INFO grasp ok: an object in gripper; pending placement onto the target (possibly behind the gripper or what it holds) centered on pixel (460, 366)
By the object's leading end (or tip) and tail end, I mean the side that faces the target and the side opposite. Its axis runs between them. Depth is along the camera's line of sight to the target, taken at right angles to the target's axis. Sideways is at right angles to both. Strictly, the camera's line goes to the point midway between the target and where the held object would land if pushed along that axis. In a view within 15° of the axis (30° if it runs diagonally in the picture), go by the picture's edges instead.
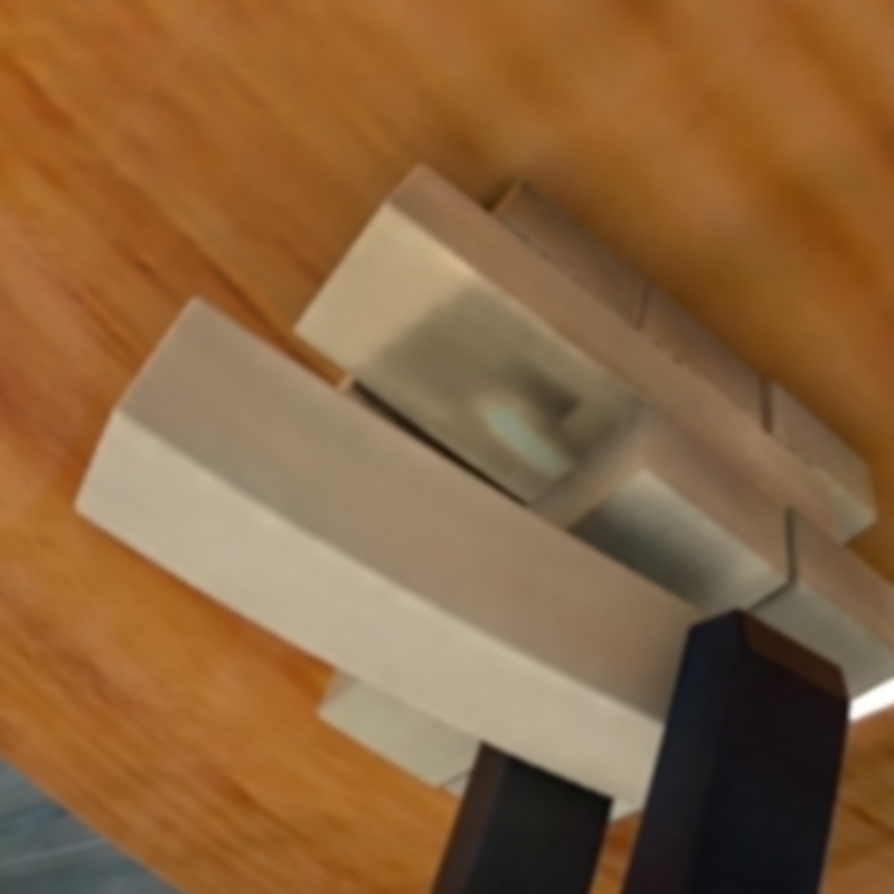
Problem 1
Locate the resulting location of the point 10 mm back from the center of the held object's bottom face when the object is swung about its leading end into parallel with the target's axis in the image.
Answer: (448, 616)

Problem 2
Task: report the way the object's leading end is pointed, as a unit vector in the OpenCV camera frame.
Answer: [0.22, -0.65, 0.73]

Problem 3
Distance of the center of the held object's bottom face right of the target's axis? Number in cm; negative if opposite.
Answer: 0.9

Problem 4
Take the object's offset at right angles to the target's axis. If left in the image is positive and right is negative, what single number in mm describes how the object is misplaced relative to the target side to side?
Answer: -9 mm

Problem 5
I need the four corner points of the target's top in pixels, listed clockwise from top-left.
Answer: (384, 196), (647, 399), (527, 508), (287, 332)

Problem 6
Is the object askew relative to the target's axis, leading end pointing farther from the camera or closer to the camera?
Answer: closer

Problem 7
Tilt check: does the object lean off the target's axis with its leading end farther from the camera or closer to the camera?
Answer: closer

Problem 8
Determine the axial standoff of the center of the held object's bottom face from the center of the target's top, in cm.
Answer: 2.5 cm

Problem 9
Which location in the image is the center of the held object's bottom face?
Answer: (472, 549)

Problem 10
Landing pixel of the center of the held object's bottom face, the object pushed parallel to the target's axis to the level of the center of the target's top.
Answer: (518, 417)

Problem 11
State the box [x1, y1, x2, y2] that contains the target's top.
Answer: [287, 196, 647, 508]

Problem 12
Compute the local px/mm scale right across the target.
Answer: 8.0

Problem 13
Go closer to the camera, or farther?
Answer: Closer.
